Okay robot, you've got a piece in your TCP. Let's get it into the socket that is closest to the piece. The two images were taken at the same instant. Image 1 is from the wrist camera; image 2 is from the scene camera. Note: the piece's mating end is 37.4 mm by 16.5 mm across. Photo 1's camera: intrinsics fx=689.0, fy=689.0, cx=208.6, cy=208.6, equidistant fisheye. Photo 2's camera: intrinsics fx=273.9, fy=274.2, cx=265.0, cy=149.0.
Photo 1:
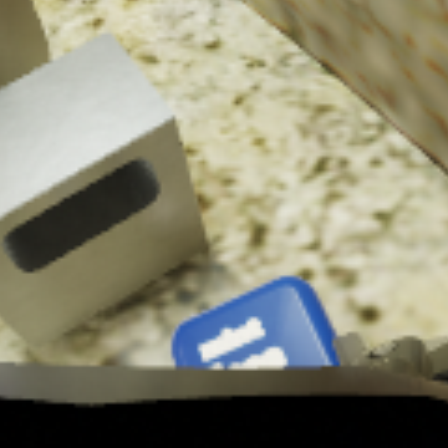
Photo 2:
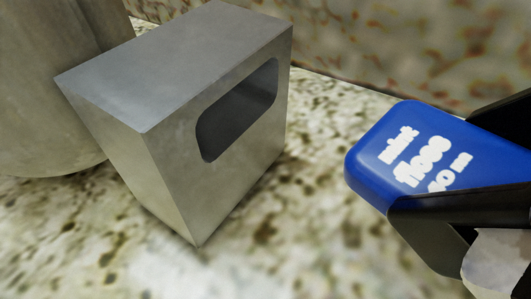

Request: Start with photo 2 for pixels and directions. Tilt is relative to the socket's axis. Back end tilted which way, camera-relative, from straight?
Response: Toward the camera.
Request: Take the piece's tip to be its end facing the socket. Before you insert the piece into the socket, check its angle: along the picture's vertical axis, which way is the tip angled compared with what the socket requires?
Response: Up
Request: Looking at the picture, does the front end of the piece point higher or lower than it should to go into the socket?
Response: higher
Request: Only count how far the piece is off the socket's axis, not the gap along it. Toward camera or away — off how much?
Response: 20.4 mm away from the camera.
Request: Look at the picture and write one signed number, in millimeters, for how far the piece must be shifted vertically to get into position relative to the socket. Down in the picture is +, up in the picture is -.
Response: +8.9 mm
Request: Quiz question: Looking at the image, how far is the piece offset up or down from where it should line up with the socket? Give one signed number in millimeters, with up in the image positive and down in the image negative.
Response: +8.9 mm
